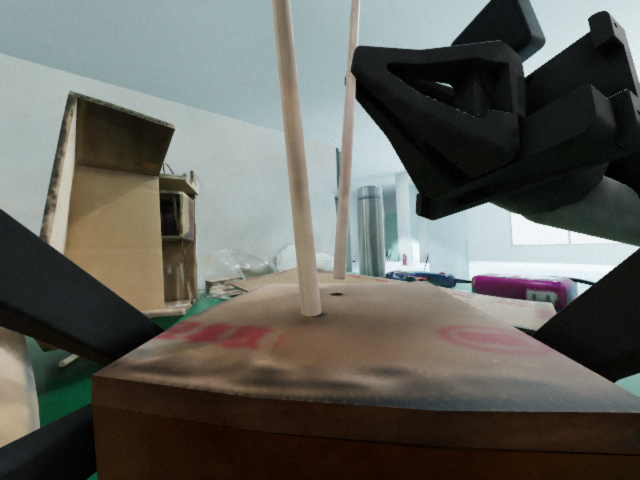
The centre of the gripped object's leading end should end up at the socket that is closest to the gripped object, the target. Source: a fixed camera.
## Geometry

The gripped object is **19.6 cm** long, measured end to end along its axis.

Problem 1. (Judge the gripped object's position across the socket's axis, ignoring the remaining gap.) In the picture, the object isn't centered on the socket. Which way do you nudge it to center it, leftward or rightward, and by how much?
Leftward, 1.2 mm
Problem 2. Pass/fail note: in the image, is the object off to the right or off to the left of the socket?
Off to the right
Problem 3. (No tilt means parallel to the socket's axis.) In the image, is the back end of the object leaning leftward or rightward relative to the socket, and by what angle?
Rightward, 6°
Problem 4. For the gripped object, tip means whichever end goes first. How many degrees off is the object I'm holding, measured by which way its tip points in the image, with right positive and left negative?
-6°
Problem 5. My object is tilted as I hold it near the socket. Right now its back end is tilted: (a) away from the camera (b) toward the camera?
a
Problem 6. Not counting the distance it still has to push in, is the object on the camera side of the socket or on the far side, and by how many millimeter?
On the far side, 3.4 mm.
